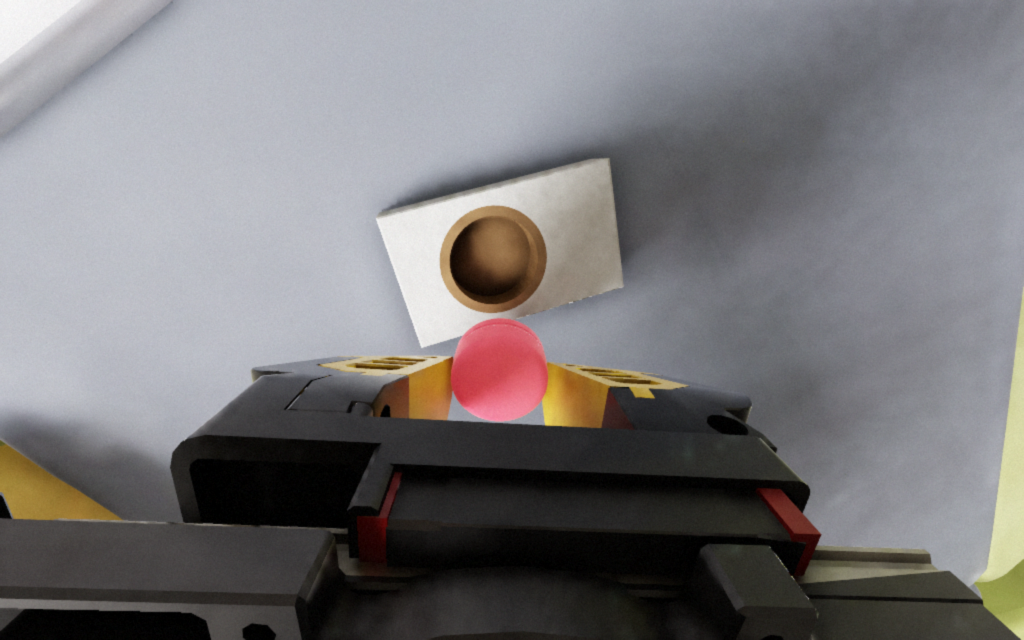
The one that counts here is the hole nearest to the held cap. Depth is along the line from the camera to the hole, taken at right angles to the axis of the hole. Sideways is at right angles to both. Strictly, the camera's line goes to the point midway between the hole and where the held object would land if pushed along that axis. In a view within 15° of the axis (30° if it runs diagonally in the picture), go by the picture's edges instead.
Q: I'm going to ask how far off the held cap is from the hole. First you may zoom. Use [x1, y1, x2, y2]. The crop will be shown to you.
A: [290, 80, 670, 460]
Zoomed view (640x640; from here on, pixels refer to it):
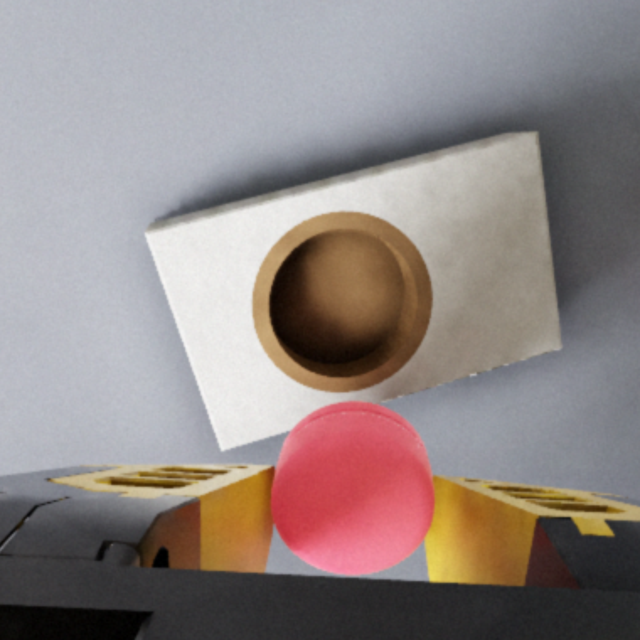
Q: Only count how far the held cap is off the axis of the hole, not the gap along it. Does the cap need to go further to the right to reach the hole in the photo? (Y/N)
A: Y
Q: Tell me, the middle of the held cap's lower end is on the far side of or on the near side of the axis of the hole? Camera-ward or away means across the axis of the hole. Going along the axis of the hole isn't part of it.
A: far side
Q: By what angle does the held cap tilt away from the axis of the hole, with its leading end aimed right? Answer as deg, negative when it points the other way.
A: 12.1
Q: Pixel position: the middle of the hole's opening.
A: (344, 306)
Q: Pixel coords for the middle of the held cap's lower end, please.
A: (354, 468)
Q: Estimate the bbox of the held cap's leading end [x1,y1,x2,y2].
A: [279, 400, 428, 531]
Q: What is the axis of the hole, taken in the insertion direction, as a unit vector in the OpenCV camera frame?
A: [-0.23, -0.35, 0.91]
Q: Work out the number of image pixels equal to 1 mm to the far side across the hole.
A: 4.5
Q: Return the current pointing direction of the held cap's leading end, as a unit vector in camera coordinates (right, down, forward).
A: [-0.02, -0.40, 0.92]
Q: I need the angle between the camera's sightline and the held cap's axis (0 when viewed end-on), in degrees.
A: 29.2
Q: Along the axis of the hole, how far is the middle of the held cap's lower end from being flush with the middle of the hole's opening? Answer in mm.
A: 16 mm
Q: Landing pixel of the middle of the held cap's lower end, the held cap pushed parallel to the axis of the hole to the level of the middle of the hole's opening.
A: (339, 438)
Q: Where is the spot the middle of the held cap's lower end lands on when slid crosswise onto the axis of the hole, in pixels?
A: (360, 324)
